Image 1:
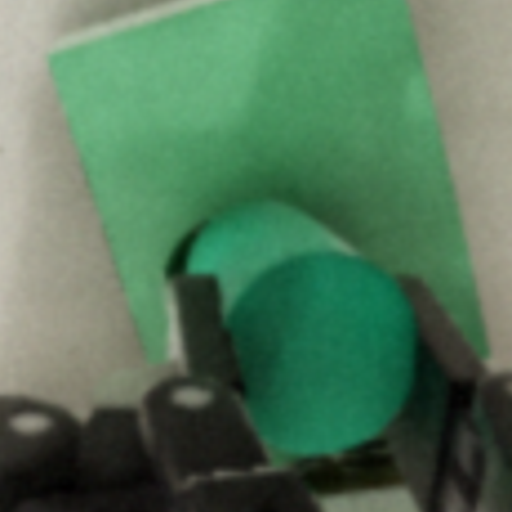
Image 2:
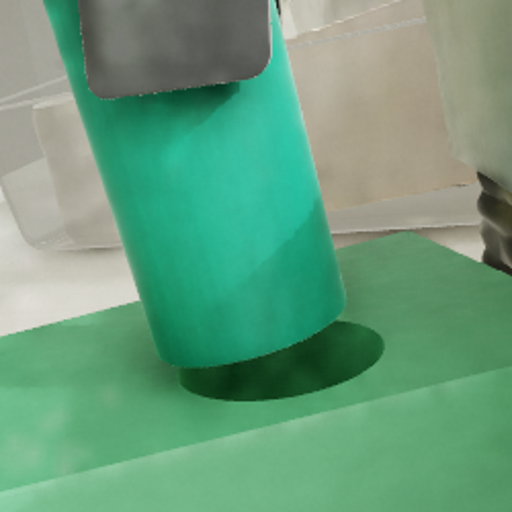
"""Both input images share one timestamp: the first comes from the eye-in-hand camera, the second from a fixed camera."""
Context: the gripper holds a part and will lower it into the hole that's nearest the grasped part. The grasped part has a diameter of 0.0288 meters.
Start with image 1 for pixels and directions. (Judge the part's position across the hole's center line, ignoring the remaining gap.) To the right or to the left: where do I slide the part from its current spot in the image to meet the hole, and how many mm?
To the left, 4.6 mm

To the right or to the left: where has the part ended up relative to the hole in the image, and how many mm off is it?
To the right, 4.6 mm
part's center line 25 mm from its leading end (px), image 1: x=281, y=303
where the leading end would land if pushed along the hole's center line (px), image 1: x=258, y=269
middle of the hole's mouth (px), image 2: x=276, y=357

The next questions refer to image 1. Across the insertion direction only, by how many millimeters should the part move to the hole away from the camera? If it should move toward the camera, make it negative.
+2.2 mm

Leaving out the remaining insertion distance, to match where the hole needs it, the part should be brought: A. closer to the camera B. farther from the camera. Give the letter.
B
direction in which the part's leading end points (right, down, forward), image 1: [0.03, -0.12, 0.99]
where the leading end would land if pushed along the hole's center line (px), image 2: x=253, y=351
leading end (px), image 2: x=249, y=328

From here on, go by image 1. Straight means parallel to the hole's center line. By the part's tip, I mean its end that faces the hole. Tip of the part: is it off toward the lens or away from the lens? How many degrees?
Away from the lens, 6°

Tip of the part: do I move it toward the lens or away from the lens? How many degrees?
Toward the lens, 6°
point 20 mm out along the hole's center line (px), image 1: x=249, y=322

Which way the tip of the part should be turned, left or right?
It should be turned to the right.

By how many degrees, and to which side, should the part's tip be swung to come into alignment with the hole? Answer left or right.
4 degrees, right
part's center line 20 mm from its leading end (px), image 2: x=213, y=201
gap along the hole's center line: 3.9 mm
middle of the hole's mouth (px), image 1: x=239, y=287
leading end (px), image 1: x=260, y=275

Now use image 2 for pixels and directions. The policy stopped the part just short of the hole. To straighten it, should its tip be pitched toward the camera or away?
Its tip should be pitched away from the camera.
